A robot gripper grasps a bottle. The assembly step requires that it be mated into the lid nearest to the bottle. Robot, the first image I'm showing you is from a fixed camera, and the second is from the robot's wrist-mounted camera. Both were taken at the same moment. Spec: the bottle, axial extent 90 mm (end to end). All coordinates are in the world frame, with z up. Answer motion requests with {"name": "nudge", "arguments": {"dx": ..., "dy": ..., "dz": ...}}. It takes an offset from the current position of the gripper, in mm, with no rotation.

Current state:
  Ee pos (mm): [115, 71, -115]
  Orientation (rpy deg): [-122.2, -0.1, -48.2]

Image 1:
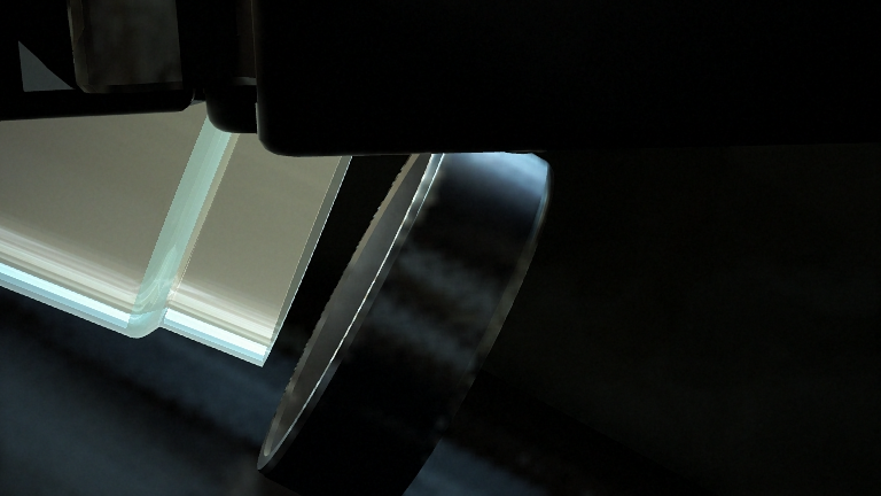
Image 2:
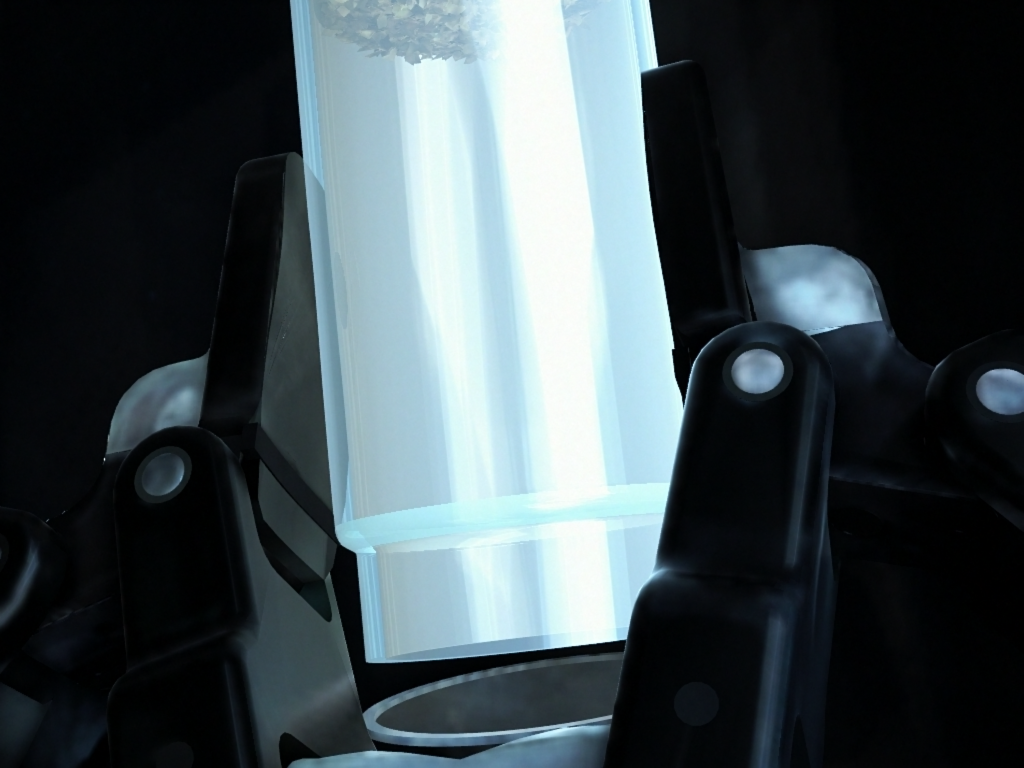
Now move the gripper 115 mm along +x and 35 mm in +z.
{"name": "nudge", "arguments": {"dx": 115, "dy": 0, "dz": 35}}
